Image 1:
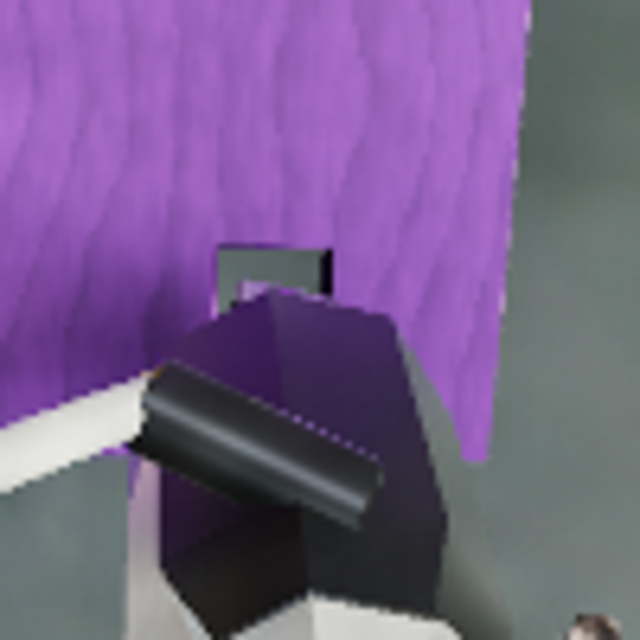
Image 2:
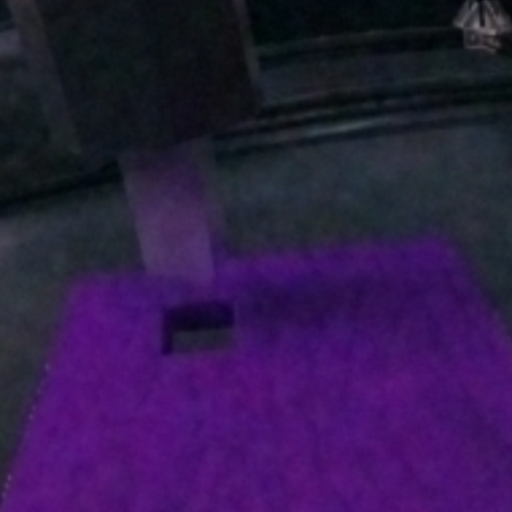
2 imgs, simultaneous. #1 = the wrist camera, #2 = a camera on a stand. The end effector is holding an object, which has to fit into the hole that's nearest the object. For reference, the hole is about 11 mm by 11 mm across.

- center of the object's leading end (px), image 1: (274, 319)
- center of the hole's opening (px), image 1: (271, 302)
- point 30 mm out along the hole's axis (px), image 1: (291, 418)
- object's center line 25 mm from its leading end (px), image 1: (290, 439)
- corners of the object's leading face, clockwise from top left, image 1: (244, 273), (324, 292), (302, 364), (223, 347)
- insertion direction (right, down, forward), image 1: [-0.07, -0.41, 0.91]
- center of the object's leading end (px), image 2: (193, 281)
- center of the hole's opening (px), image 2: (200, 324)
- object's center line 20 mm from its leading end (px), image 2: (167, 149)
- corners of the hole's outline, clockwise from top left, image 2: (166, 306), (234, 298), (238, 345), (161, 352)
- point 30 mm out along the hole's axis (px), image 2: (162, 143)
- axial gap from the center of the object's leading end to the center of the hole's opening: 9 mm
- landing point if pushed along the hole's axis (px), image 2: (202, 330)
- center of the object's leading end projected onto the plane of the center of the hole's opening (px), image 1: (268, 288)
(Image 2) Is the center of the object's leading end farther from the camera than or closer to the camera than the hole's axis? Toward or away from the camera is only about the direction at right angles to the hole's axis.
closer
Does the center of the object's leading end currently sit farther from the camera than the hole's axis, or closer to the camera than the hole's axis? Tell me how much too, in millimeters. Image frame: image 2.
2 mm closer
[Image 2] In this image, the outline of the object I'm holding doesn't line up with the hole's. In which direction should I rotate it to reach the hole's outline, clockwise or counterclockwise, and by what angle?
Counterclockwise, 12°.
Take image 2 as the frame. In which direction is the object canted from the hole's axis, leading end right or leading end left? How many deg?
1 degree left
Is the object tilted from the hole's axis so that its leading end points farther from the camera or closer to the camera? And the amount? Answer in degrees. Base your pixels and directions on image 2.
4 degrees closer
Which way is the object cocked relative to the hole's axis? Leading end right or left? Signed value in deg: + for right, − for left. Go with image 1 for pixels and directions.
1
